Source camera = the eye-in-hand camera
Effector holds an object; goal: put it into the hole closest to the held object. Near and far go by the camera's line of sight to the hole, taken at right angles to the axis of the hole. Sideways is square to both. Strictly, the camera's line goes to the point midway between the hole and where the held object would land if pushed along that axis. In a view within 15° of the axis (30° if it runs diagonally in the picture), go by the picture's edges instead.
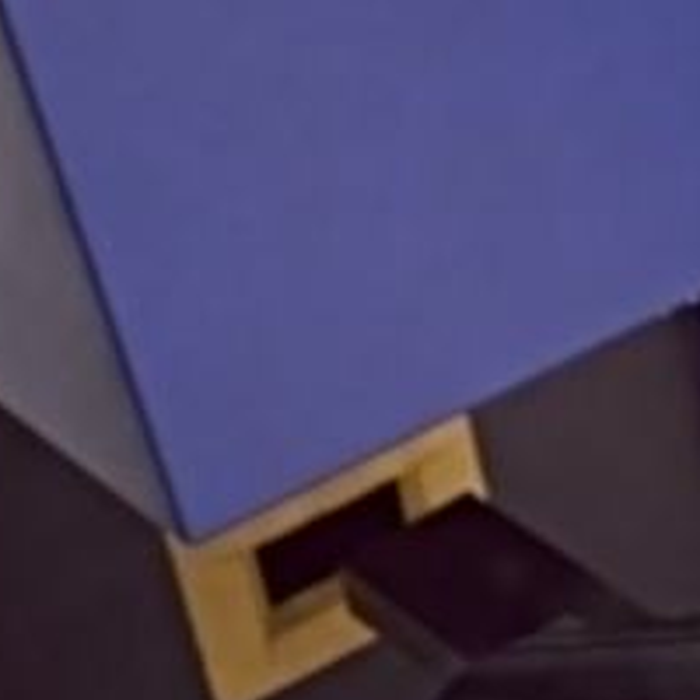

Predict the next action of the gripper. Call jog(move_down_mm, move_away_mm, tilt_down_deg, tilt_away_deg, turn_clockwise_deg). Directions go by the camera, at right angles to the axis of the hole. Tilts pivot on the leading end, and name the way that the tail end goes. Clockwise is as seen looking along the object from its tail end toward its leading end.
jog(3.3, 9.4, 5, -2, -1)
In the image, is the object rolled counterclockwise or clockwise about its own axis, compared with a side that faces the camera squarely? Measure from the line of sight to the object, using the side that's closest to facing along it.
clockwise
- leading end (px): (408, 551)
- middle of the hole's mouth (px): (342, 551)
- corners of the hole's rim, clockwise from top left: (246, 551), (412, 469), (433, 550), (270, 634)
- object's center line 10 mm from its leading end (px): (488, 605)
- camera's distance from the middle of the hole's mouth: 22.1 cm
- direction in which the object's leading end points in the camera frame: [-0.58, -0.19, 0.79]
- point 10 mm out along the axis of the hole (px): (401, 607)
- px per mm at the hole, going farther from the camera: 10.3
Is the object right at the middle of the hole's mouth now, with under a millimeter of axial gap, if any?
no
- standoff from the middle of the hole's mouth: 18 mm
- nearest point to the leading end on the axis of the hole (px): (452, 656)
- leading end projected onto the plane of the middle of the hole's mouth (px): (299, 451)
